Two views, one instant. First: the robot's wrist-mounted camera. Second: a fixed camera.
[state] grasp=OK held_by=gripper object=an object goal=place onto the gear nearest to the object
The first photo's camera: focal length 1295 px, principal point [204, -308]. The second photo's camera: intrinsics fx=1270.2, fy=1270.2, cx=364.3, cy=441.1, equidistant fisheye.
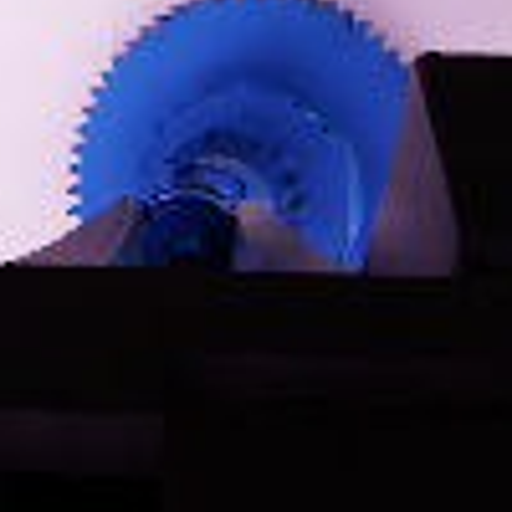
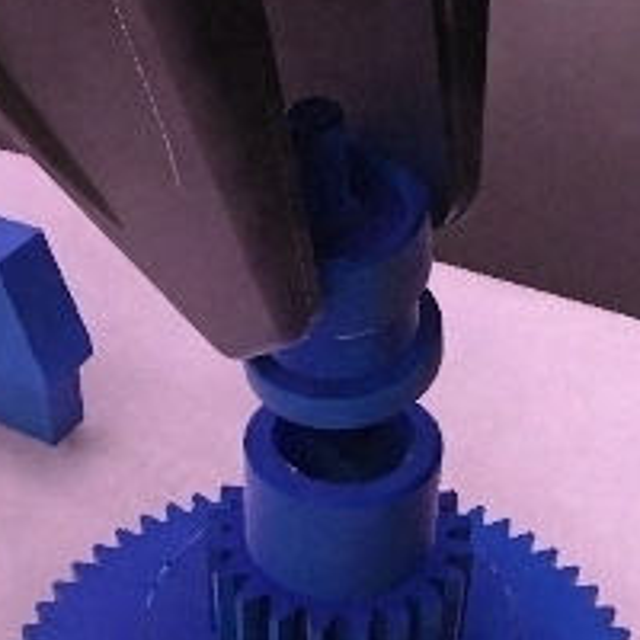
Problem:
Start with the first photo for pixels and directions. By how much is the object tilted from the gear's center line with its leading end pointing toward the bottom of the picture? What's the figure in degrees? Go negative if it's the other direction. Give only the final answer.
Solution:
+4
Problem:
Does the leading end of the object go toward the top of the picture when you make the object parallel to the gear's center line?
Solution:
yes
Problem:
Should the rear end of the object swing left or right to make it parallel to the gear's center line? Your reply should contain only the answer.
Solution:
left
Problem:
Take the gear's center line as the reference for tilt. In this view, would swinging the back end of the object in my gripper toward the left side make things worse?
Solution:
No
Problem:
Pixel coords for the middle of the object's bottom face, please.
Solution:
[189, 239]
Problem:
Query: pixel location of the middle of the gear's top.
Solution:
[203, 226]
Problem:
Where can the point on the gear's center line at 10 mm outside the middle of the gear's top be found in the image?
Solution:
[185, 239]
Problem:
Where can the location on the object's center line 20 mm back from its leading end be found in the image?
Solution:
[186, 259]
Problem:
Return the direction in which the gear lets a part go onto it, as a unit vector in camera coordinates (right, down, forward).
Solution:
[0.24, 0.22, 0.95]
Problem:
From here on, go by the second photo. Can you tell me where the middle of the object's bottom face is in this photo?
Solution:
[343, 354]
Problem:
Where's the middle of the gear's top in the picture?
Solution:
[344, 434]
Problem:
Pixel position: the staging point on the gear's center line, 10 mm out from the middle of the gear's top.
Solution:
[348, 326]
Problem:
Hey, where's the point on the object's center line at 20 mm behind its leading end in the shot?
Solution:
[316, 138]
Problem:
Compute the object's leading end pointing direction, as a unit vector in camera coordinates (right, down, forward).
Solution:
[0.07, 0.61, 0.79]
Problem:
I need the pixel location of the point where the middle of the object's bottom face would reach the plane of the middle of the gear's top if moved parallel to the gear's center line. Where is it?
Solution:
[340, 431]
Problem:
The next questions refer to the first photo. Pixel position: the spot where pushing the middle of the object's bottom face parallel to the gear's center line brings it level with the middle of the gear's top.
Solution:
[203, 229]
